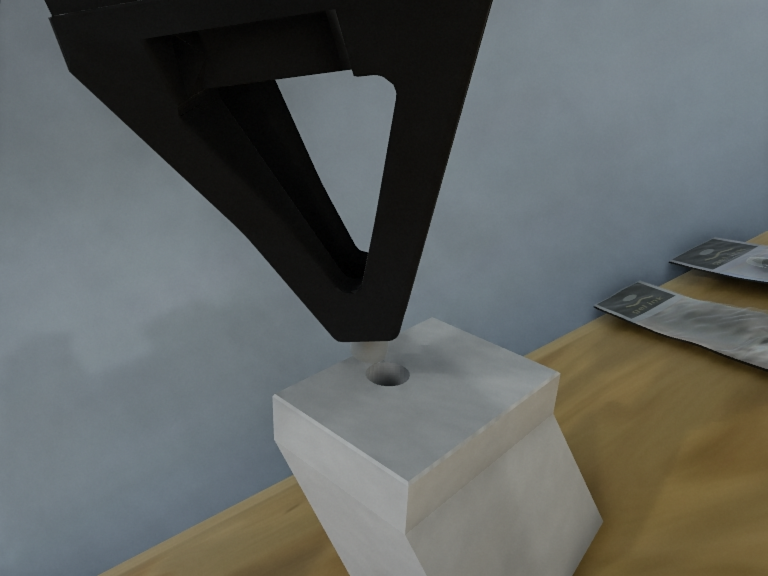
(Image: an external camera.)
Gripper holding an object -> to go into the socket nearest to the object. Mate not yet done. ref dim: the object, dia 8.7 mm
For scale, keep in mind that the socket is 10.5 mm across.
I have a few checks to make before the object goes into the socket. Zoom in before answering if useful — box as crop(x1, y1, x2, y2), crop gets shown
crop(260, 280, 420, 440)
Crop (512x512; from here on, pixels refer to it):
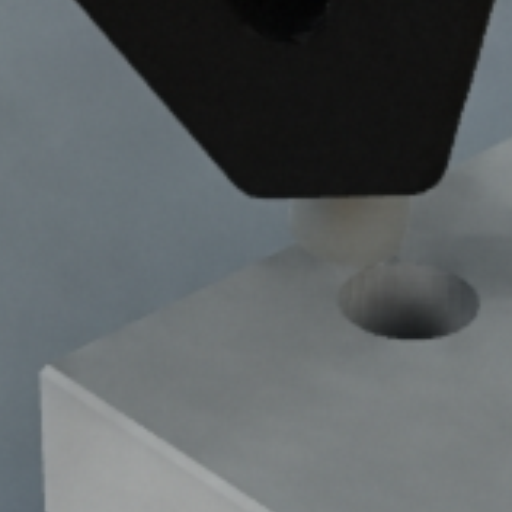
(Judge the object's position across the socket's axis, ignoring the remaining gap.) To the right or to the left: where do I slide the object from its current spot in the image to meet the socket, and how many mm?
To the right, 5 mm
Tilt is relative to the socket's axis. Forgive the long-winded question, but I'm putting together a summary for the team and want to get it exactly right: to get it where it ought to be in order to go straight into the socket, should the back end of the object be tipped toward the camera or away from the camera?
Away
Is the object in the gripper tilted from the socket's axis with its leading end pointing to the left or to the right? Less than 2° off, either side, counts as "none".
left
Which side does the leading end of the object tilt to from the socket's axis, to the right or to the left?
left
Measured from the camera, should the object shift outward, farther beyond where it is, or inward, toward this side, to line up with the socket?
Inward
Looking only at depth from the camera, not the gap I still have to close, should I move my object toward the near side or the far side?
Toward the near side.
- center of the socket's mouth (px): [408, 300]
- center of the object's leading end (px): [347, 225]
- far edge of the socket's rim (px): [409, 263]
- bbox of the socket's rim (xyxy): [337, 263, 480, 340]
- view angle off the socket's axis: 58°
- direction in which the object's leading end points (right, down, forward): [-0.18, 0.80, 0.57]
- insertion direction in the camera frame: [-0.04, 0.91, 0.41]
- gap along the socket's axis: 0.5 cm
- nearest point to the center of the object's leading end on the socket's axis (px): [411, 237]
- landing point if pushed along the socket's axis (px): [345, 288]
